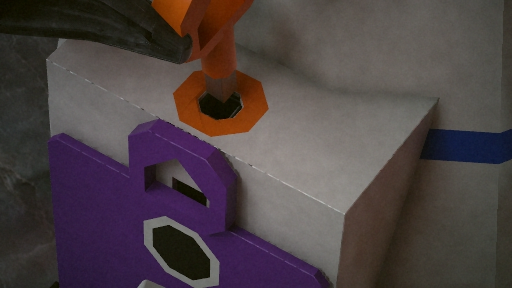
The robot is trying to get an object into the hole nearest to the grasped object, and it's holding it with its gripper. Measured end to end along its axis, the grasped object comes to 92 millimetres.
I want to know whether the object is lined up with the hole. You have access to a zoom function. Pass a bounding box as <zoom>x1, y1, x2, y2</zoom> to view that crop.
<zoom>150, 0, 280, 130</zoom>
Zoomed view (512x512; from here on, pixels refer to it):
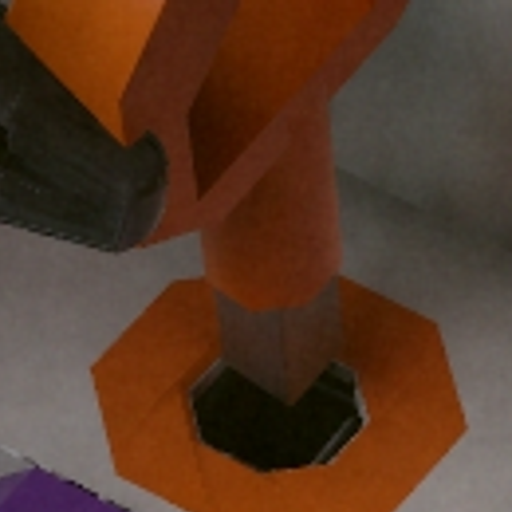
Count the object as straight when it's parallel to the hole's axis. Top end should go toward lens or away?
away
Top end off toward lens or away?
toward
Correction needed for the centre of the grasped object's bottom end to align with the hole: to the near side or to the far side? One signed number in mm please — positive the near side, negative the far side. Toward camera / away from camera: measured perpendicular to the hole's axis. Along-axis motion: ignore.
1.5
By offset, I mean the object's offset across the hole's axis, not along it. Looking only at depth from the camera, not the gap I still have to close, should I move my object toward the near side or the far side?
Toward the near side.
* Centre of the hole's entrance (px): (278, 398)
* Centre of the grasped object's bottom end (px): (285, 367)
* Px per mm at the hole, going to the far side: 8.2
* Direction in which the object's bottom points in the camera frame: [0.04, 0.44, 0.90]
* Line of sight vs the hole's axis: 43 degrees
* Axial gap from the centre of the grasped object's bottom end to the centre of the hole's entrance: 2.4 mm
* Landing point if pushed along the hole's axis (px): (285, 386)
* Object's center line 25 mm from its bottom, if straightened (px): (292, 171)
